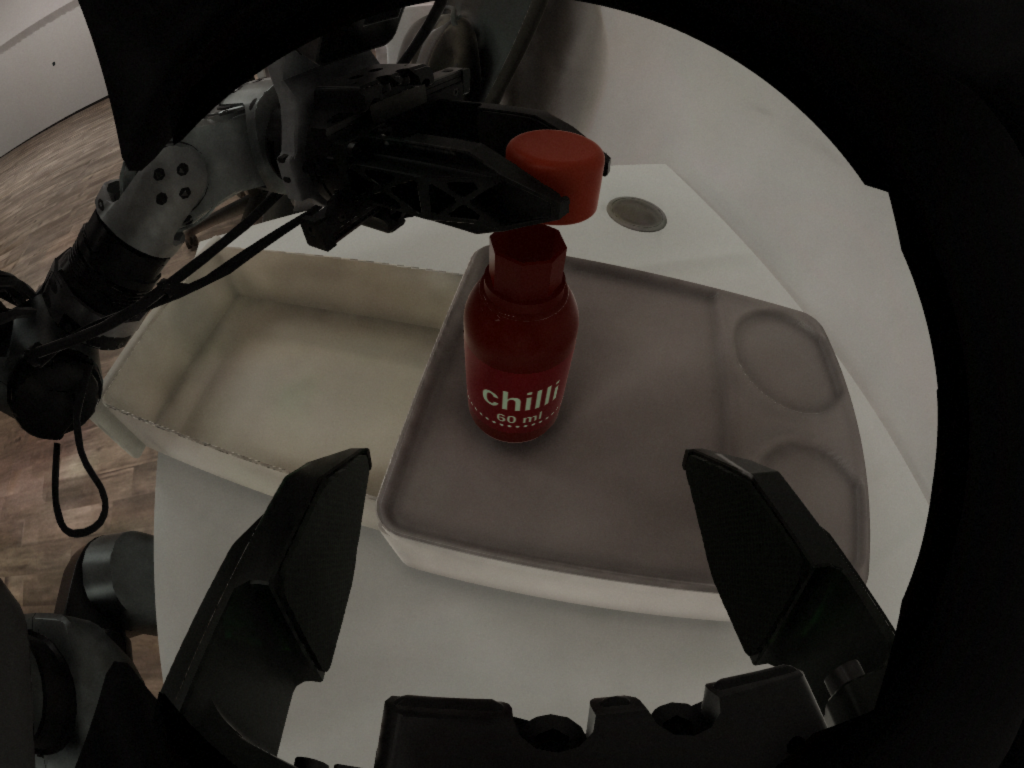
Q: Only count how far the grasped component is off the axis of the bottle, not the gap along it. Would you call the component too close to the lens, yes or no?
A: No
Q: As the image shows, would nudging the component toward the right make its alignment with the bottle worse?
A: Yes
